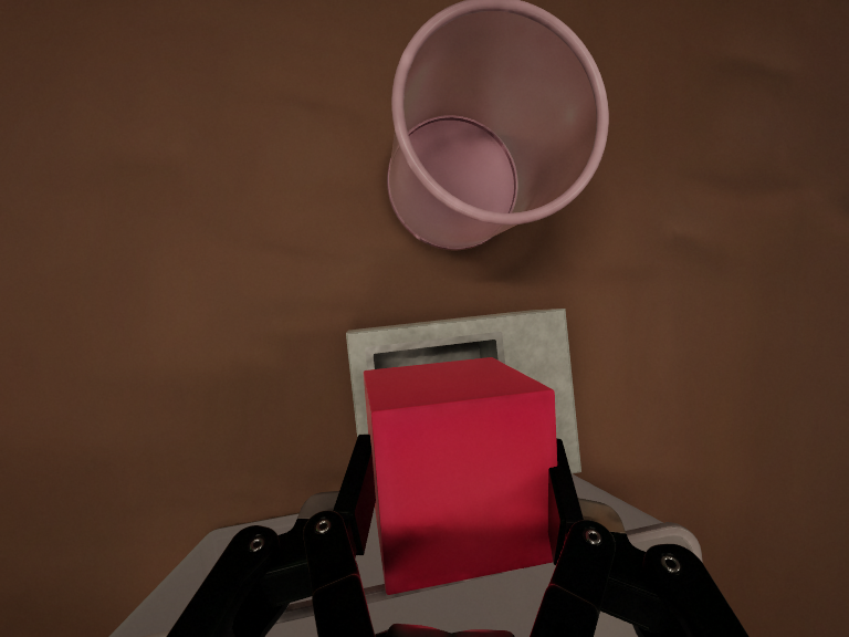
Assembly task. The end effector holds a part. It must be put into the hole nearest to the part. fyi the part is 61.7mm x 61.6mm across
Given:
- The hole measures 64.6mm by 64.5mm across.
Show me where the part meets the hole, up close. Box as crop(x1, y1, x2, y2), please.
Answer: crop(260, 320, 550, 610)
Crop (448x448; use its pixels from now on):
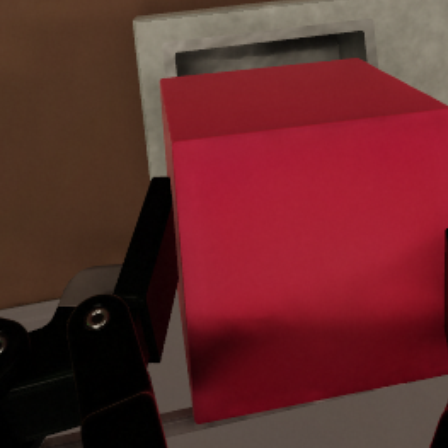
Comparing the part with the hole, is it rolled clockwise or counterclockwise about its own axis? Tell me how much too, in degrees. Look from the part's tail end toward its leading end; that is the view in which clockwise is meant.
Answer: 1° clockwise
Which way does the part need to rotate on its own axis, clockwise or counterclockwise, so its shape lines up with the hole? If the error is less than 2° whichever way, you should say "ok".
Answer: ok
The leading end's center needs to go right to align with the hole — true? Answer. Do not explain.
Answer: Yes
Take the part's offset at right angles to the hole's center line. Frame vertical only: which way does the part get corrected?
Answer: Toward the top
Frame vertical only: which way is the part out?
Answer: Toward the bottom
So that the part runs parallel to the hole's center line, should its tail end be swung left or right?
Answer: Left
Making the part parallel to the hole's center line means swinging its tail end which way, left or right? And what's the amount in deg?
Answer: 2° left
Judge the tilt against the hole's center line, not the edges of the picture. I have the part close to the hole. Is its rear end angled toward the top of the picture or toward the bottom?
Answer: Bottom
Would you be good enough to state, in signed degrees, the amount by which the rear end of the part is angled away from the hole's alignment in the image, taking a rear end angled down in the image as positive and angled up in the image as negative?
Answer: +5°
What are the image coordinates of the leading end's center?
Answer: (268, 166)
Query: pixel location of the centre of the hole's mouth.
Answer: (281, 137)
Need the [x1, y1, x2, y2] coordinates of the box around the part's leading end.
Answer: [158, 57, 368, 277]
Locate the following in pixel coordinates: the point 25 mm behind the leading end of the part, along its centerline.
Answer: (287, 197)
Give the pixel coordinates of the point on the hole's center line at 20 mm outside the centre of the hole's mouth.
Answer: (293, 151)
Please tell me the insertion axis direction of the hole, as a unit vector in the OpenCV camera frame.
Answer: [-0.15, 0.00, 0.99]
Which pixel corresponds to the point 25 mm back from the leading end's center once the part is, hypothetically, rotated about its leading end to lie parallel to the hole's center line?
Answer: (284, 190)
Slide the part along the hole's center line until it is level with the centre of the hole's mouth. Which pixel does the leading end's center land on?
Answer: (259, 152)
